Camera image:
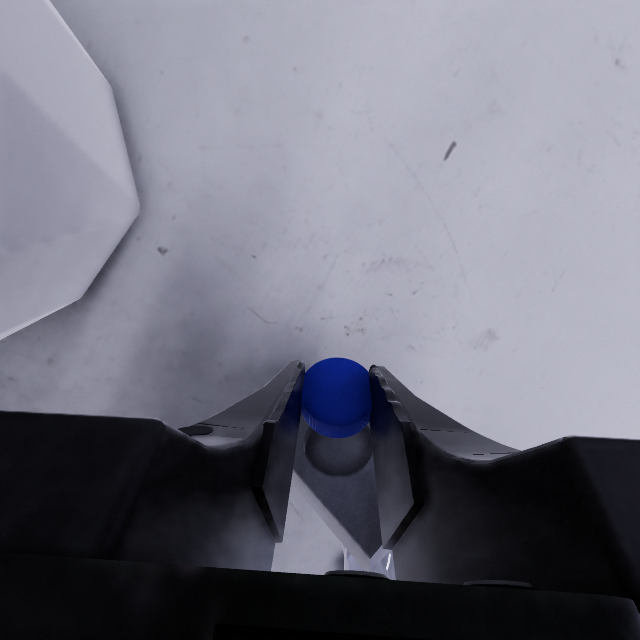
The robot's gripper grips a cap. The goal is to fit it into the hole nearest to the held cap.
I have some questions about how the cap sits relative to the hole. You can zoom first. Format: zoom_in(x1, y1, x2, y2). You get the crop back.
zoom_in(270, 310, 460, 500)
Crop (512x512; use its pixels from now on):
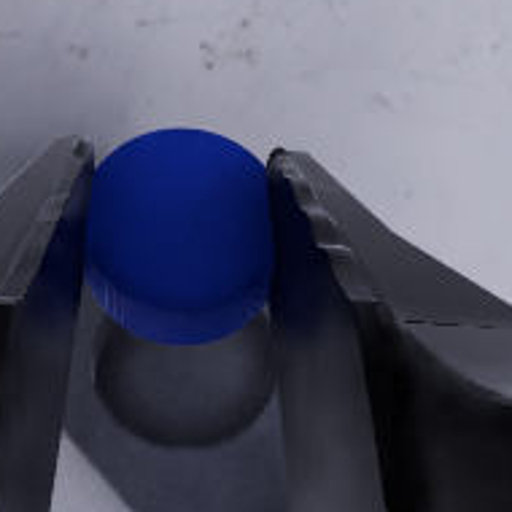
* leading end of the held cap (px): [180, 249]
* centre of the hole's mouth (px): [184, 354]
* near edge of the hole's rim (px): [190, 448]
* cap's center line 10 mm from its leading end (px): [182, 217]
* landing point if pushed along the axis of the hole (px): [187, 351]

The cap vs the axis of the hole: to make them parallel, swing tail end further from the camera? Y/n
yes
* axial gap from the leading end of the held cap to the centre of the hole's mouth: 30.6 mm

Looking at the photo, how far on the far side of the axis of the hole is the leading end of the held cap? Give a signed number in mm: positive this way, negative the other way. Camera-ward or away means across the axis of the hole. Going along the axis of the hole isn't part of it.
+0.5
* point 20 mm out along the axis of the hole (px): [179, 290]
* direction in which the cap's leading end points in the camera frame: [0.00, 0.65, 0.76]
